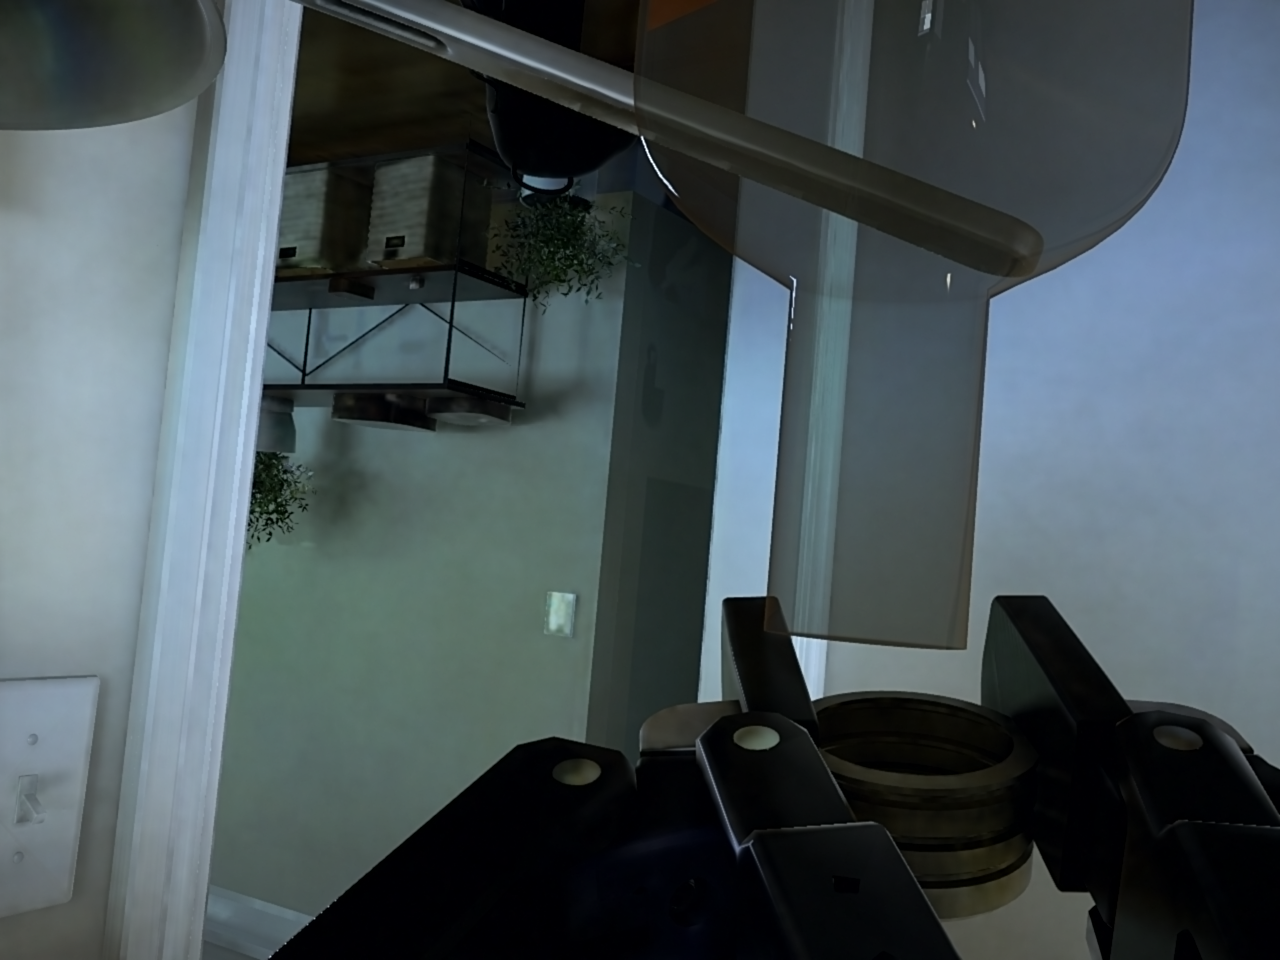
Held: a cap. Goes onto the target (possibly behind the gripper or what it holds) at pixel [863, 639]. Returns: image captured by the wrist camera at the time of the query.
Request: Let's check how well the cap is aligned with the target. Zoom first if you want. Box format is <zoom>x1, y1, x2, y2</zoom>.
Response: <zoom>680, 420, 1220, 960</zoom>
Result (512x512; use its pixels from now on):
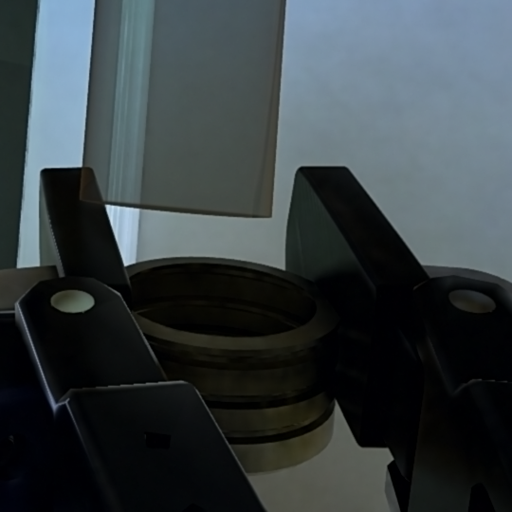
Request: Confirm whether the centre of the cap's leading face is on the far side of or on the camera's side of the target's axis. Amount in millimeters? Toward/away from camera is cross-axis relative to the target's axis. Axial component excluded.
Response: Unclear from this view: probably between 4.0 mm to the camera's side and 8.0 mm to the far side. A closer look or another angle would help.
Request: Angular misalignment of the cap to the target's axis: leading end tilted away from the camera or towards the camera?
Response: Towards
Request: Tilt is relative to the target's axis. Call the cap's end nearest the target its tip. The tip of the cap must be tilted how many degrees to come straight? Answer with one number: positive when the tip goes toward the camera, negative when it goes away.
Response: -15.2°
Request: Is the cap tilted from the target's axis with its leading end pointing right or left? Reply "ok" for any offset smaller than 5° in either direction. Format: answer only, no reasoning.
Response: ok
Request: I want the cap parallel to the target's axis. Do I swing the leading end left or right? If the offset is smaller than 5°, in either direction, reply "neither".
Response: neither
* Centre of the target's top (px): [174, 207]
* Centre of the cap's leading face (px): [216, 297]
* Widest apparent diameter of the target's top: 194 px
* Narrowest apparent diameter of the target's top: 8 px
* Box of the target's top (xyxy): [79, 198, 272, 218]
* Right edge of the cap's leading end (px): [341, 307]
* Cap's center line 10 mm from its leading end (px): [213, 369]
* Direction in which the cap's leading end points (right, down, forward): [0.00, -0.98, -0.19]
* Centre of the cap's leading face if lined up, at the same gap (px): [168, 291]
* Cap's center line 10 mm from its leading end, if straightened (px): [211, 375]
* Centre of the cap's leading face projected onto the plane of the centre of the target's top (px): [222, 212]
